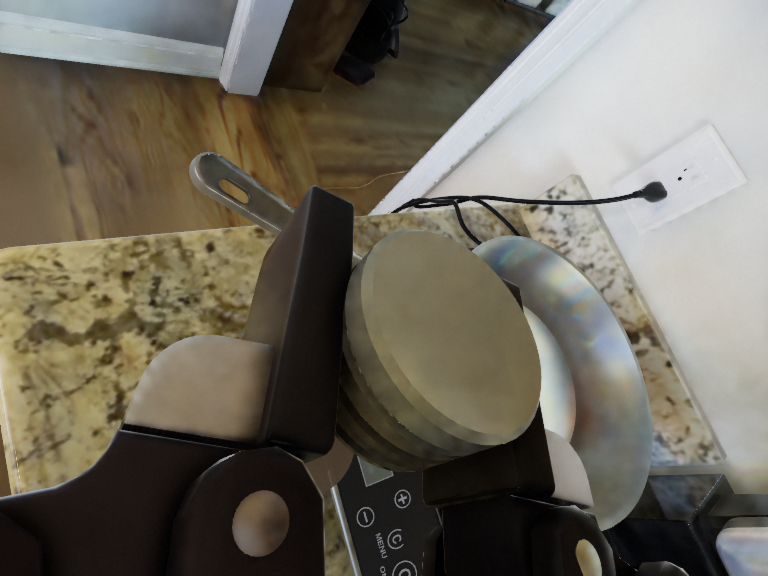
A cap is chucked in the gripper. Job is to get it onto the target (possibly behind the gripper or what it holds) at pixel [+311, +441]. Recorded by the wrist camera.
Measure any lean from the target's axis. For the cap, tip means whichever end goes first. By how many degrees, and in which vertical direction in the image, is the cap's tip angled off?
7° down

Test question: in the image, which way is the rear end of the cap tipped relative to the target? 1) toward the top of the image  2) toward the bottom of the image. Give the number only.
1

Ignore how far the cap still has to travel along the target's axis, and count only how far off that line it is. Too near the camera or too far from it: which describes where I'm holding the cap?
Too near the camera.

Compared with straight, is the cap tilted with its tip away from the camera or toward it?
It's tilted with its tip toward the camera.

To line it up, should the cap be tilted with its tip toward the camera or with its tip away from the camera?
Tilt it 7° with its tip away from the camera.

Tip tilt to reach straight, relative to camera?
7° away from the camera.

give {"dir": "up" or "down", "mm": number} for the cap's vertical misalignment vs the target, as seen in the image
{"dir": "up", "mm": 8.7}
